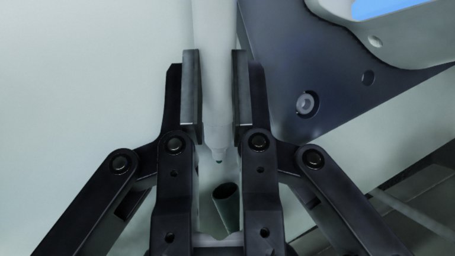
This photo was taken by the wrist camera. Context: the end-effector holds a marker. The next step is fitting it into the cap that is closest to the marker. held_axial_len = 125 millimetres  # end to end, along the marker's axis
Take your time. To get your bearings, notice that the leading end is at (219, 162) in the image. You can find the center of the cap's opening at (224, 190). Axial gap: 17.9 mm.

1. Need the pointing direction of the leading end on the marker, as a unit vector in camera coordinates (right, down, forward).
[0.00, 0.83, 0.56]
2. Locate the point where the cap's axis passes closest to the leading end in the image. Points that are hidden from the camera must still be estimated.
(214, 165)
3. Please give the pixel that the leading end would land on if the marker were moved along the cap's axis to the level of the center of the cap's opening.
(229, 187)
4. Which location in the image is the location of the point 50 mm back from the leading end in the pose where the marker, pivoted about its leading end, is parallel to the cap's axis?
(185, 81)
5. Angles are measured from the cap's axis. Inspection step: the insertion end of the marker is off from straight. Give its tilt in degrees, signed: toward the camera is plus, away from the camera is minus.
-16°
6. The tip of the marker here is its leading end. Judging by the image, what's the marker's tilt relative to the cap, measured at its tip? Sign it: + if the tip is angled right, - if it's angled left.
-16°
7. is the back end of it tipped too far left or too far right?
right
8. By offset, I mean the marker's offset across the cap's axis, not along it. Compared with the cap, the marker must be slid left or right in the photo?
Left
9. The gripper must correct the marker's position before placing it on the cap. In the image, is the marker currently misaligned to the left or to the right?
To the right
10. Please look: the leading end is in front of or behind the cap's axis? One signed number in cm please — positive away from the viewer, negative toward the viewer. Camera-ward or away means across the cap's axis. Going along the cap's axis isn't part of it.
+0.14
